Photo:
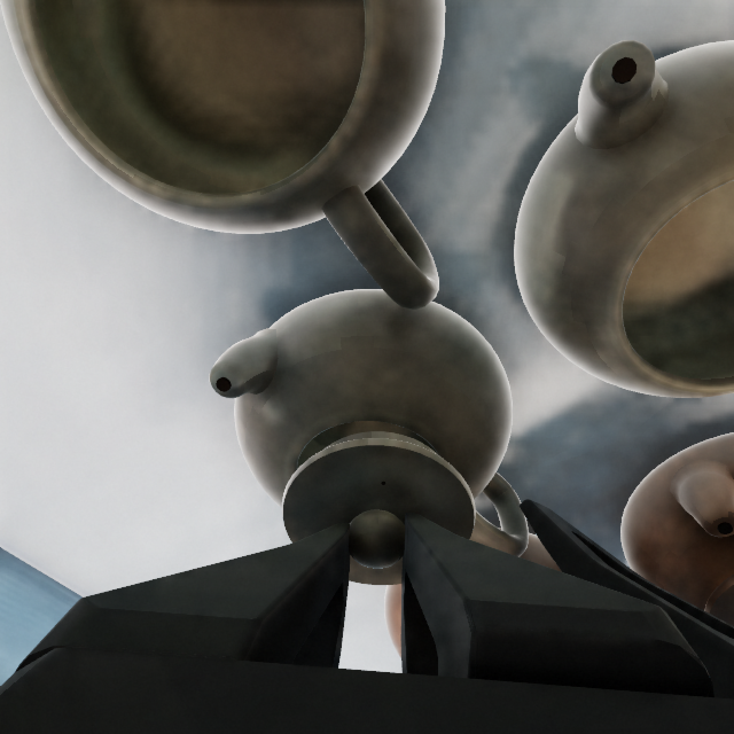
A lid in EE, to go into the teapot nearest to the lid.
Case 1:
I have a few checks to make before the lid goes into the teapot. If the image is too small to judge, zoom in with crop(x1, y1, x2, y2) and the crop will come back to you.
crop(240, 370, 510, 640)
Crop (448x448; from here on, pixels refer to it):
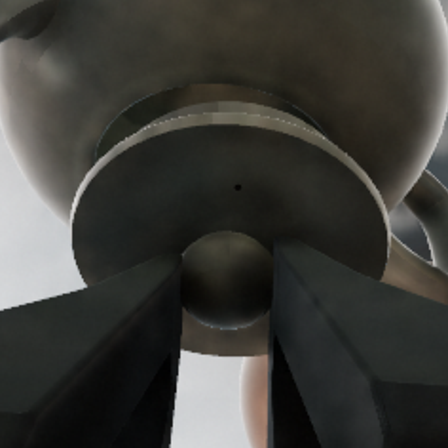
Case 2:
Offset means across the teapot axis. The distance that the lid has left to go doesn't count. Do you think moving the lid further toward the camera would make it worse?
Yes
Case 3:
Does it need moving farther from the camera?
Yes.
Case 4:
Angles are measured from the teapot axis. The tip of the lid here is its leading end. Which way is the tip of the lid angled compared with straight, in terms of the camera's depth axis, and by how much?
Away from the camera, 5°
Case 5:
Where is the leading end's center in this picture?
(230, 197)
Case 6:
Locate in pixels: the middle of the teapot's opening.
(215, 181)
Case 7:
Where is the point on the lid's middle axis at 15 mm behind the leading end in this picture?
(227, 275)
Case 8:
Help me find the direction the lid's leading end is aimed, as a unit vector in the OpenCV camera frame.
[0.05, -0.49, 0.87]
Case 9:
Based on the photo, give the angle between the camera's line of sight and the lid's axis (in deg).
42
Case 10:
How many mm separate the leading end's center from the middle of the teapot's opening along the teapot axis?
8.3 mm
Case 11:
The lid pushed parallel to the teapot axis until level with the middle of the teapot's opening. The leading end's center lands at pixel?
(232, 157)
